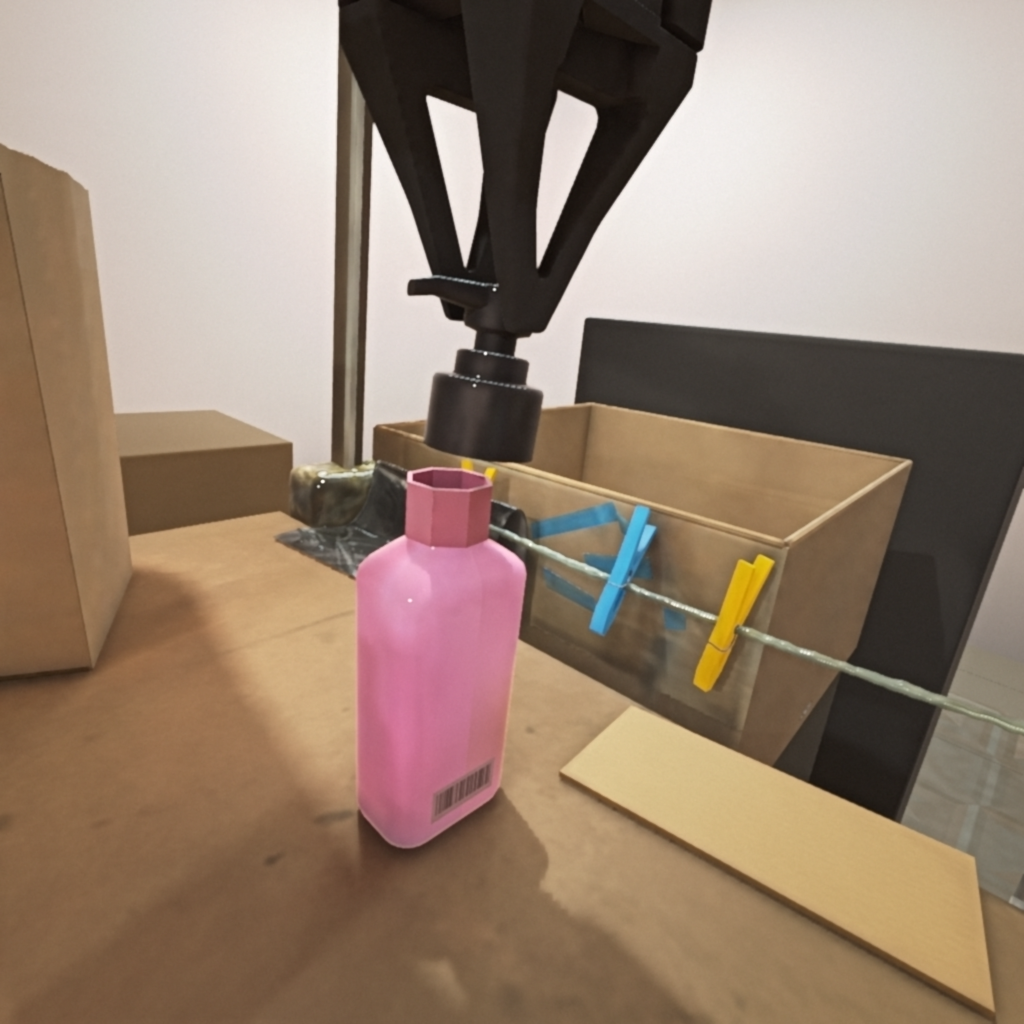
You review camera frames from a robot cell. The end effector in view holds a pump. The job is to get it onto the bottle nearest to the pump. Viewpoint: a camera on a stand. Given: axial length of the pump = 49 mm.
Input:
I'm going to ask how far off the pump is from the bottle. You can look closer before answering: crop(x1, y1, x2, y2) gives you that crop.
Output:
crop(310, 260, 630, 580)
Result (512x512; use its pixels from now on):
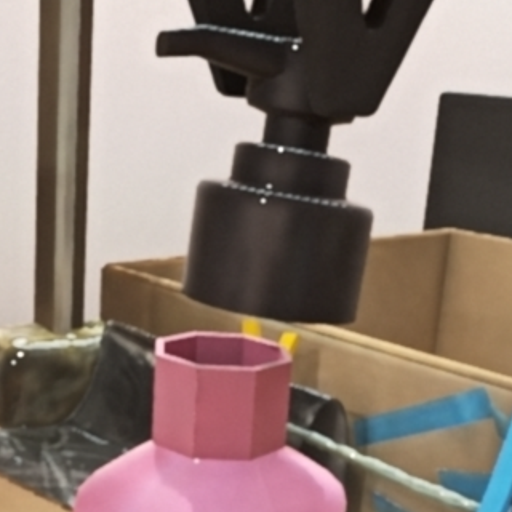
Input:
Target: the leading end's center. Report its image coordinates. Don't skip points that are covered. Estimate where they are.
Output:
(269, 304)
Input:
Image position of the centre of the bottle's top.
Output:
(223, 349)
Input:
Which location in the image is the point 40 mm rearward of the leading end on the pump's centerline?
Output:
(302, 98)
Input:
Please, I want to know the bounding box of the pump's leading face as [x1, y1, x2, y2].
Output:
[181, 285, 355, 325]
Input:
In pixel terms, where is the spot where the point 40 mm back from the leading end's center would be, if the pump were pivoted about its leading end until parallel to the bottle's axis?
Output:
(285, 95)
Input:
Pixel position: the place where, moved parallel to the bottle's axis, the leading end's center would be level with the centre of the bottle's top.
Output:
(265, 360)
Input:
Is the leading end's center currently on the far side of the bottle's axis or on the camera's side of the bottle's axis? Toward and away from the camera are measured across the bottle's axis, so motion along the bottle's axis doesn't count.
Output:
Camera's side
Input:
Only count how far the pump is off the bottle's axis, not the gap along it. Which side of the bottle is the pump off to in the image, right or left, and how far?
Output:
Right, 9 mm
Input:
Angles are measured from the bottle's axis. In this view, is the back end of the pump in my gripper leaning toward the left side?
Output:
No
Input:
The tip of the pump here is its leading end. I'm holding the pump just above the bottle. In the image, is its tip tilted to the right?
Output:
No
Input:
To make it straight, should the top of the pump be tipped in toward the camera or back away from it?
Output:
It should be tipped 2.9 degrees in toward the camera.
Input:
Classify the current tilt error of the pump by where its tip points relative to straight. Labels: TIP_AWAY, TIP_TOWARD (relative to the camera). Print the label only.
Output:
TIP_TOWARD
